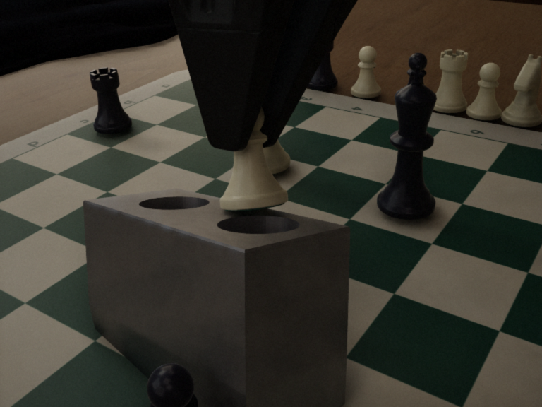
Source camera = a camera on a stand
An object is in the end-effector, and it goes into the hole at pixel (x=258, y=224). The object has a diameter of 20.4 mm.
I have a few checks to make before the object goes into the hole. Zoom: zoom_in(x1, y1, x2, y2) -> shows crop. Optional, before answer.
zoom_in(160, 130, 320, 290)
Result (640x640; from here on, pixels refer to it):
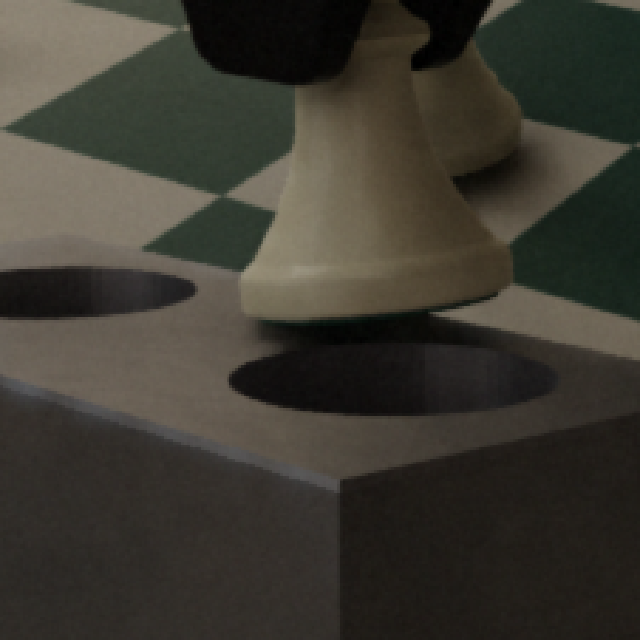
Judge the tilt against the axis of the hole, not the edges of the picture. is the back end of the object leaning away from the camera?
yes
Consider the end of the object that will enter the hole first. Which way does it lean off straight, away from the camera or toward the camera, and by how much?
Toward the camera, 4°
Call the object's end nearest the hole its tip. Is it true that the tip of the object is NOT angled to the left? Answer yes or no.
yes
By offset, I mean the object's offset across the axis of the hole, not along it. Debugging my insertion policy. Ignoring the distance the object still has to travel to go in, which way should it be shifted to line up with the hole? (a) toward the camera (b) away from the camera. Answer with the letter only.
a
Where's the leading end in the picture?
(379, 305)
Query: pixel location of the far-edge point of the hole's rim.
(393, 342)
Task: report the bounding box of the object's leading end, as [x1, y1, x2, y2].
[243, 284, 514, 328]
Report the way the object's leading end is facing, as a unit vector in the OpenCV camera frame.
[0.11, 0.99, 0.11]
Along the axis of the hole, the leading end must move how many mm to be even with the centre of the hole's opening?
1.7 mm
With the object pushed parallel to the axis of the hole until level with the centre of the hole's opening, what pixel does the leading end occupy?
(379, 327)
